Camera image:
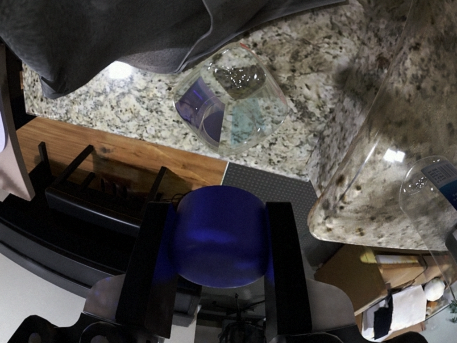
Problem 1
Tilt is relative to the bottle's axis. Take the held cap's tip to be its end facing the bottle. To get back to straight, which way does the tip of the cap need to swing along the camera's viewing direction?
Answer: Away from the camera
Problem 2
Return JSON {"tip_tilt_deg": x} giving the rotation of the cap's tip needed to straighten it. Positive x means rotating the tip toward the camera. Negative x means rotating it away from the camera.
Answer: {"tip_tilt_deg": -2}
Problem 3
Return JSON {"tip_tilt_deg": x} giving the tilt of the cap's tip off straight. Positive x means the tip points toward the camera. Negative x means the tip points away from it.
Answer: {"tip_tilt_deg": 2}
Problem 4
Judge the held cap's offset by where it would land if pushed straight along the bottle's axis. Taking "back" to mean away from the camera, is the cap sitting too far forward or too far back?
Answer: too far back
